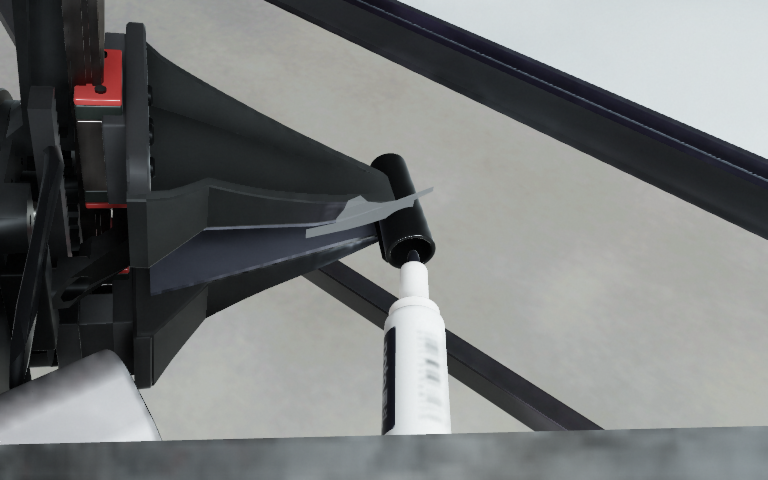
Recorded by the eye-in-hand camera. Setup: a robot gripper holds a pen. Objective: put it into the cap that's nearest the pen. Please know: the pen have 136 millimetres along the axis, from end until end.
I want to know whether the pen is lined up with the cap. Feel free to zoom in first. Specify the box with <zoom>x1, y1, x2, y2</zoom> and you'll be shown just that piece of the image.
<zoom>330, 200, 470, 340</zoom>
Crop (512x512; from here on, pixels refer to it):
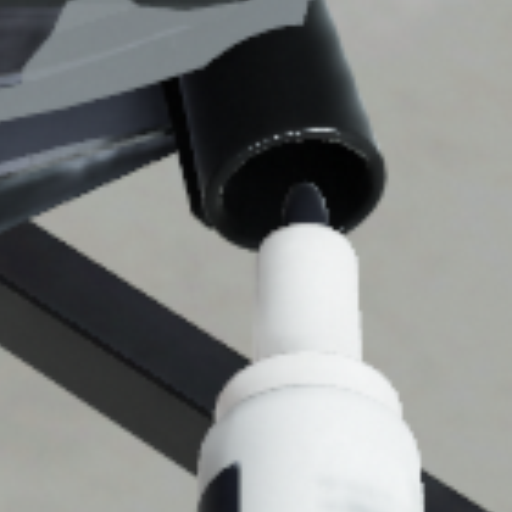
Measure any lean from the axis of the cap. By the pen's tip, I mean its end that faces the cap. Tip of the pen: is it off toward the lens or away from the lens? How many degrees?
Away from the lens, 8°
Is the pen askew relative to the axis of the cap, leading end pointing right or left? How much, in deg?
10° right
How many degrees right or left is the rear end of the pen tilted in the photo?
10° left.
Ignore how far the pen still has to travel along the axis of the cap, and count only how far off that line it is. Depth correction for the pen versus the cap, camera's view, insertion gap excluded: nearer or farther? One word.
farther
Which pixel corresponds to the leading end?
(304, 186)
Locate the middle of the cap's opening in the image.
(296, 194)
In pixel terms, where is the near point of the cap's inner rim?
(283, 146)
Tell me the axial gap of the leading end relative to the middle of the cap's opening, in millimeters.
3.1
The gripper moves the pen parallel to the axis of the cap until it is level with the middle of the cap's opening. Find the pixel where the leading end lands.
(295, 156)
